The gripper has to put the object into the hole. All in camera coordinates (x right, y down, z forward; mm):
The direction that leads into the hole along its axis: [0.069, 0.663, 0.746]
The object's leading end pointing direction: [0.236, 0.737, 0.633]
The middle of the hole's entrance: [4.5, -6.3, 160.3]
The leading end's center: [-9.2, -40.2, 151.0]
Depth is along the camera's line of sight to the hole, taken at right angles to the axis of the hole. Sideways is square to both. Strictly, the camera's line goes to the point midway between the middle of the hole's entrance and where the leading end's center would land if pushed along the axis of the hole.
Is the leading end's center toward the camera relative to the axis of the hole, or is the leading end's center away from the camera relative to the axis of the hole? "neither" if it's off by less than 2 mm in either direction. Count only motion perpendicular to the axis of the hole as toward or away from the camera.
Away
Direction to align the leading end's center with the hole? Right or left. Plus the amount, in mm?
10.1 mm right
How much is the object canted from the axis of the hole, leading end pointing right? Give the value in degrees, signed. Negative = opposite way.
+9.1
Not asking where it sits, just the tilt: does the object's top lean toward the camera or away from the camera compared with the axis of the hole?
Away
